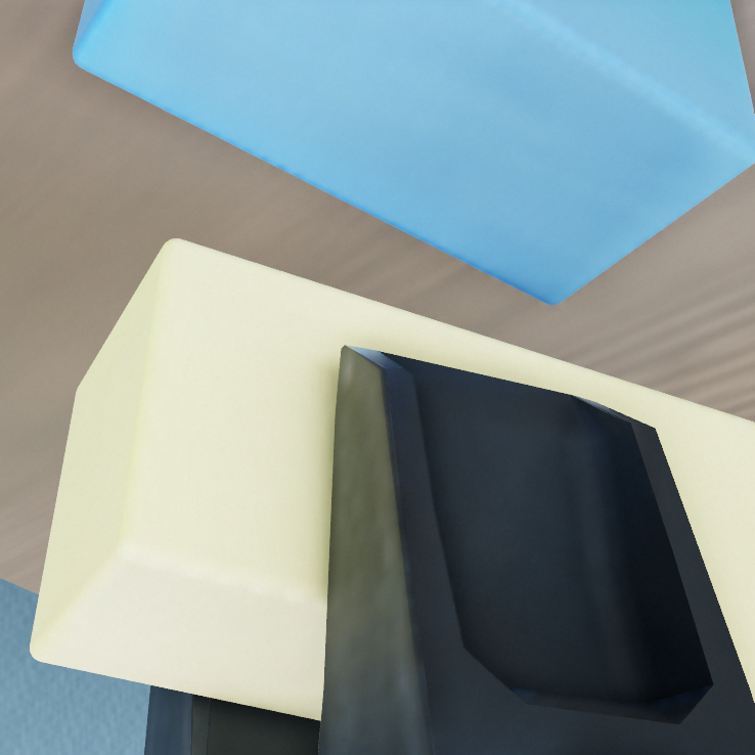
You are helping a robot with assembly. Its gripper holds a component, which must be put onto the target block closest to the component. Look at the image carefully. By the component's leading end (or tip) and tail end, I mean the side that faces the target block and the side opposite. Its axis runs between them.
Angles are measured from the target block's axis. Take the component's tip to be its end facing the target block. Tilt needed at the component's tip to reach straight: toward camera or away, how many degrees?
Away, 4°

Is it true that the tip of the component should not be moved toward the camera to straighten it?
Yes

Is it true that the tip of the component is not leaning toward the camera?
No

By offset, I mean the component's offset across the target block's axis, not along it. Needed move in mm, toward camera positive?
20.6 mm

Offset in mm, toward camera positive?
-20.6 mm

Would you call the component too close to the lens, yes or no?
No

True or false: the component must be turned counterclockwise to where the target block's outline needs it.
False

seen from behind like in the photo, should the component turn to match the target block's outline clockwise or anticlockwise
clockwise
